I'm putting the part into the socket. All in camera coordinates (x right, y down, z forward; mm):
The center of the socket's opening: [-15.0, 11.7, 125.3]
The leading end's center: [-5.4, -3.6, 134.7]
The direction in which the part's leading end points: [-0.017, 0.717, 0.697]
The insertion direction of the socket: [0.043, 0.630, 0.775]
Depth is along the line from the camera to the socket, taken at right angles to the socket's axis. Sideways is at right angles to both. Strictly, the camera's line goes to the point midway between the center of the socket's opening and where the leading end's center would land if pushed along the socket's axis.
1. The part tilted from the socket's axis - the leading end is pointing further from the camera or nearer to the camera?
Nearer

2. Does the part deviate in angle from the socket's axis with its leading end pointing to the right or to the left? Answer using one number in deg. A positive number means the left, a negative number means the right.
5

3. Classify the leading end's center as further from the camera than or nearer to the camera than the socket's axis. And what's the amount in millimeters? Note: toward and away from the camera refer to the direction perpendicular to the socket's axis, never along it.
Further, 16 mm

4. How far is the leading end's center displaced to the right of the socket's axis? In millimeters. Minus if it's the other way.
13
